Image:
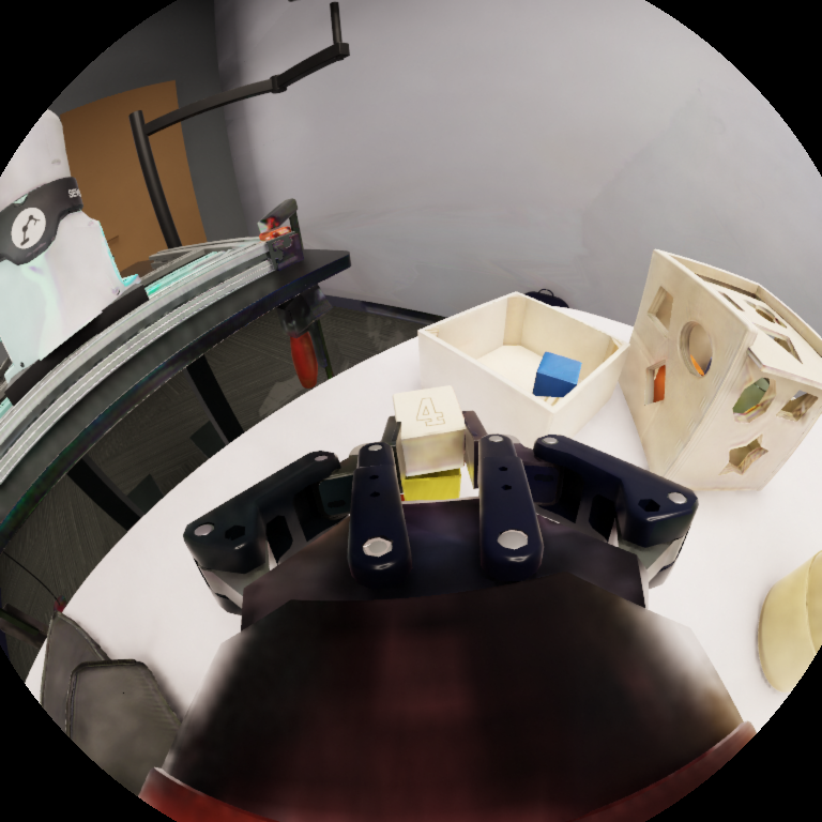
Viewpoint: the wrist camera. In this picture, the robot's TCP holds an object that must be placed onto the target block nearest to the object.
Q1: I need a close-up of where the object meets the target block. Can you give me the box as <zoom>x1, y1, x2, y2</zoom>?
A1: <zoom>360, 360, 500, 500</zoom>
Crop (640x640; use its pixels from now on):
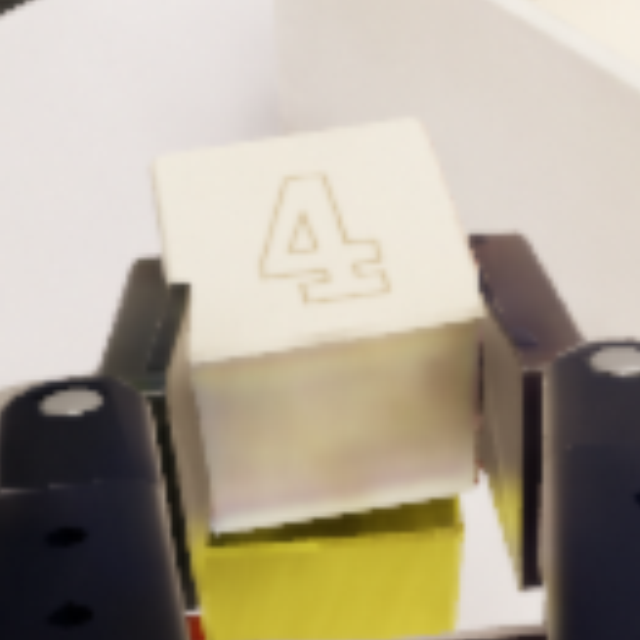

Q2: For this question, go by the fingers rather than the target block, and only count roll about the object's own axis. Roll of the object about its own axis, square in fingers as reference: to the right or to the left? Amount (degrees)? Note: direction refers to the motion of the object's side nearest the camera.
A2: Right, 7°

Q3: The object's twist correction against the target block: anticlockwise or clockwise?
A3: The twist correction is clockwise.

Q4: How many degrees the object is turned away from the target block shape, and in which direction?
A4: 6° counterclockwise

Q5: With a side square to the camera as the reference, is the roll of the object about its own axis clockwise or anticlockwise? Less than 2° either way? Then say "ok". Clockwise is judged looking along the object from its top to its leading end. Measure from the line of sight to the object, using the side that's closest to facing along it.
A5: Anticlockwise

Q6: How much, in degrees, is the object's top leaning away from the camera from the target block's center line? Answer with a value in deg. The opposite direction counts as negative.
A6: -1

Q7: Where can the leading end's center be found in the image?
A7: [322, 411]

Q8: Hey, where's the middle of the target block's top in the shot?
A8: [319, 437]

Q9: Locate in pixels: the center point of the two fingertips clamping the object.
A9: [335, 328]

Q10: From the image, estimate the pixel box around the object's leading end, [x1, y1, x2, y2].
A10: [177, 296, 482, 541]

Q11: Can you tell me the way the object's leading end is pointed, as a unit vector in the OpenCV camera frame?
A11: [0.09, 0.72, 0.69]

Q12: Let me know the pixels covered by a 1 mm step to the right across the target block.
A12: 8.8

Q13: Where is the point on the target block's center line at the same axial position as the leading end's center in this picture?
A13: [318, 410]

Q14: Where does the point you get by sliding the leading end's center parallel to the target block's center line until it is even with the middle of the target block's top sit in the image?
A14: [323, 438]
